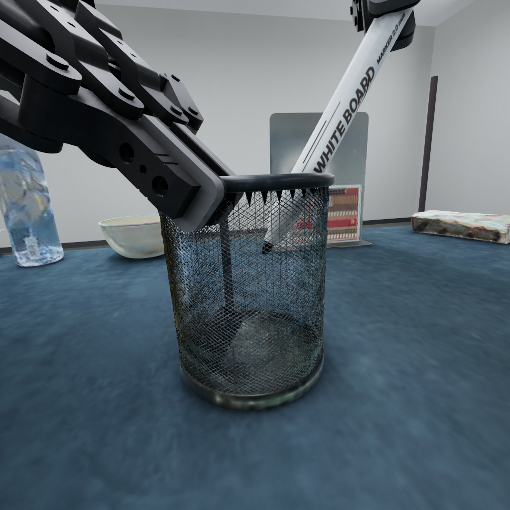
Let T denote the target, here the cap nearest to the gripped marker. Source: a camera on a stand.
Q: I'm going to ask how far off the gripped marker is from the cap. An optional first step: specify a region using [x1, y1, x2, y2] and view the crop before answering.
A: [140, 180, 350, 390]
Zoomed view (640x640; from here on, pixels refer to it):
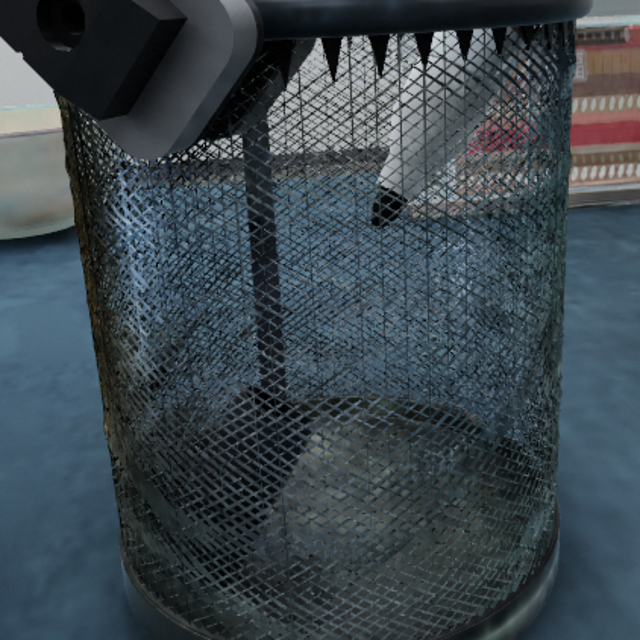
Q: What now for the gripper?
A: Shift the gripped marker 12.6 mm away from the camera. Then guide it straight in.
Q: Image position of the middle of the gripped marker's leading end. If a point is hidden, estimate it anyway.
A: x=375, y=227
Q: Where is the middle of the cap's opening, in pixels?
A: x=278, y=406
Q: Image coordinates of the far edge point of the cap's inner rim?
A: x=283, y=398
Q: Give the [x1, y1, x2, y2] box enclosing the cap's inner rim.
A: [245, 387, 312, 427]
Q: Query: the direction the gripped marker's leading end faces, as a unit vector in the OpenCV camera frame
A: [-0.48, 0.88, -0.02]
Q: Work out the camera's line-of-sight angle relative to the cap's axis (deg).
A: 76
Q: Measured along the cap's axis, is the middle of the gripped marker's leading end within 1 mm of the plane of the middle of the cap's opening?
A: No
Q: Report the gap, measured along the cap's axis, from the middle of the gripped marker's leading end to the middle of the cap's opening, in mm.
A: 34.2
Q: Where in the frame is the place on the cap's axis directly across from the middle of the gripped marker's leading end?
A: x=375, y=228
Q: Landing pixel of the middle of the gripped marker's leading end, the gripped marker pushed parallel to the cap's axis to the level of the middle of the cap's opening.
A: x=269, y=424
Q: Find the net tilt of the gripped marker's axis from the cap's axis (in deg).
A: 2
